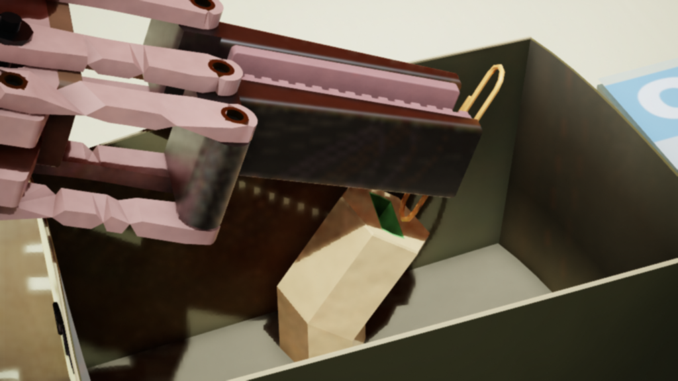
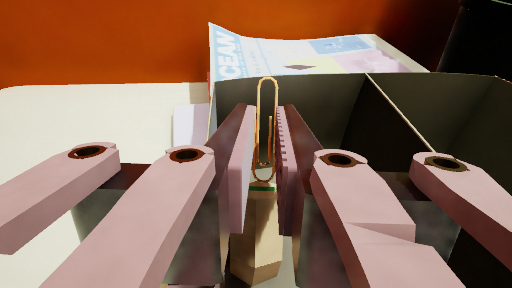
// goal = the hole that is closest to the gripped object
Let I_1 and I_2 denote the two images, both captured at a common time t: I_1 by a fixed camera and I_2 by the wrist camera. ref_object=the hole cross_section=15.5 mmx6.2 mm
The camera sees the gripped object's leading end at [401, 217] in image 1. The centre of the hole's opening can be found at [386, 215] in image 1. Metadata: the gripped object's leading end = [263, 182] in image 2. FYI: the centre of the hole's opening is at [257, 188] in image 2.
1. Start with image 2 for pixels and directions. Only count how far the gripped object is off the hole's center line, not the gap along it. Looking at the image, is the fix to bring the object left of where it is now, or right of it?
The fix is to bring it left.
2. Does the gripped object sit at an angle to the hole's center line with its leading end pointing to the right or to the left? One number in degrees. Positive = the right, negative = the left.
0
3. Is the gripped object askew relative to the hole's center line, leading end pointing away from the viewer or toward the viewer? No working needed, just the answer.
away
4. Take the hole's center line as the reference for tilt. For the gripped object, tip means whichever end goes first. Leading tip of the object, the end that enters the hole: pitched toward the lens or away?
Away
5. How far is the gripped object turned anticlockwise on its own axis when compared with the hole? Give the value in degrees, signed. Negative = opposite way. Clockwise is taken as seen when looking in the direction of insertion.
-4
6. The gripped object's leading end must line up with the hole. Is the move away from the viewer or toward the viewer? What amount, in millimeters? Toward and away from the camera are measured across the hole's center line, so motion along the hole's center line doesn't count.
2.3 mm toward
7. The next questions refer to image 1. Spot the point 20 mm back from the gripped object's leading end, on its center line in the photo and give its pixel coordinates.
[442, 154]
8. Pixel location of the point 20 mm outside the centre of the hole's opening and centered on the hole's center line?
[431, 153]
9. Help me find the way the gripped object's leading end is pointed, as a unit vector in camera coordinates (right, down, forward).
[-0.48, 0.76, 0.44]
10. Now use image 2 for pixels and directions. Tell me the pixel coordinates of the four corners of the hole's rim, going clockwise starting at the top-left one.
[241, 185], [274, 187], [275, 191], [239, 190]
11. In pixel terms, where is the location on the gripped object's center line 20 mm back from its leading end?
[264, 139]
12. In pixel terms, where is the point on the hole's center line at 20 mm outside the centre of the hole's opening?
[258, 144]
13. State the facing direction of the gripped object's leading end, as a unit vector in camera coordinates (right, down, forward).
[-0.02, 0.98, 0.19]
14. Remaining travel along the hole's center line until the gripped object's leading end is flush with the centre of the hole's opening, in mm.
2.1 mm
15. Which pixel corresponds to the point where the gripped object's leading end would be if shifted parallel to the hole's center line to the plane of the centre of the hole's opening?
[263, 187]
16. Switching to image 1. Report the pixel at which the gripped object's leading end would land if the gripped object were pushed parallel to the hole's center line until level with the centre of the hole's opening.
[396, 223]
